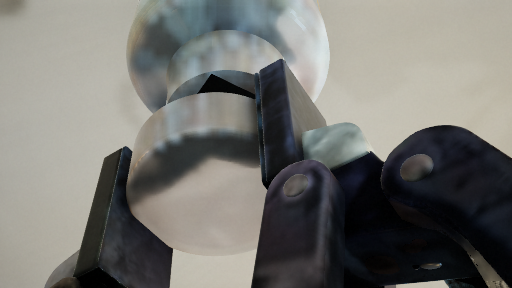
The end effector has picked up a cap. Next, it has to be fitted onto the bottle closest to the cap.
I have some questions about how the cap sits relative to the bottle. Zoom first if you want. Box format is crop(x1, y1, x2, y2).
crop(120, 18, 390, 288)
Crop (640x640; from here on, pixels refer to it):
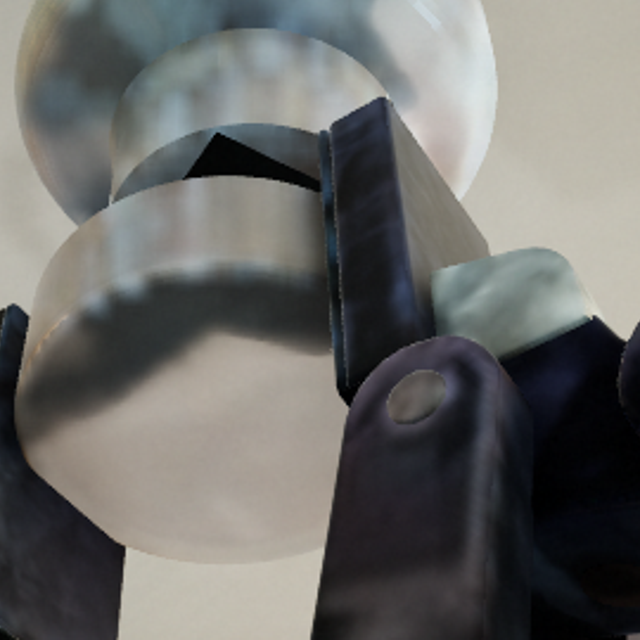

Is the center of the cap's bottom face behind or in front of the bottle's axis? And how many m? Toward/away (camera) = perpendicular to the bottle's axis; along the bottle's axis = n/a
behind, 0.0037 m

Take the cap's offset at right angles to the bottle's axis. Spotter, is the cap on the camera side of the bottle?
No

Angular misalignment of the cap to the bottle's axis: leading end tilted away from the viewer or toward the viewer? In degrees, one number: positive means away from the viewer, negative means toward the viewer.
4

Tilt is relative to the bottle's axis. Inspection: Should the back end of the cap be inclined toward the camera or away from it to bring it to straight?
The back end should be inclined 4° away from the camera.

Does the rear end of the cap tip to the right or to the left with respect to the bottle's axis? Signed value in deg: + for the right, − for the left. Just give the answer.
1

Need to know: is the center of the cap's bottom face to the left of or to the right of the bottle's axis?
left

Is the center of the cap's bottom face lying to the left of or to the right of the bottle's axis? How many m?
left, 0.0024 m

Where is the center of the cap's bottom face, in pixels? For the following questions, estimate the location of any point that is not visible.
[230, 339]

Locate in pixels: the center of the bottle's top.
[255, 244]

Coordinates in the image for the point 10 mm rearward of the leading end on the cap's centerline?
[229, 409]

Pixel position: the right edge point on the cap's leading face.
[424, 341]

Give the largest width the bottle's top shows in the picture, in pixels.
299 px

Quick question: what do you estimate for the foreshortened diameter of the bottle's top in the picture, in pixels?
225 px

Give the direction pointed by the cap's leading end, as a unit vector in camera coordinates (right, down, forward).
[-0.05, -0.63, 0.77]

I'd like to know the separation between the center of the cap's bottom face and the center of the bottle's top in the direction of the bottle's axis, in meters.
0.0102 m

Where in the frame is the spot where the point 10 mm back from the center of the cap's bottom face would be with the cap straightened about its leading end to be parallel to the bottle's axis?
[227, 415]

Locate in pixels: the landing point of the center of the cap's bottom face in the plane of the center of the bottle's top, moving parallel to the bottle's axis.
[232, 270]
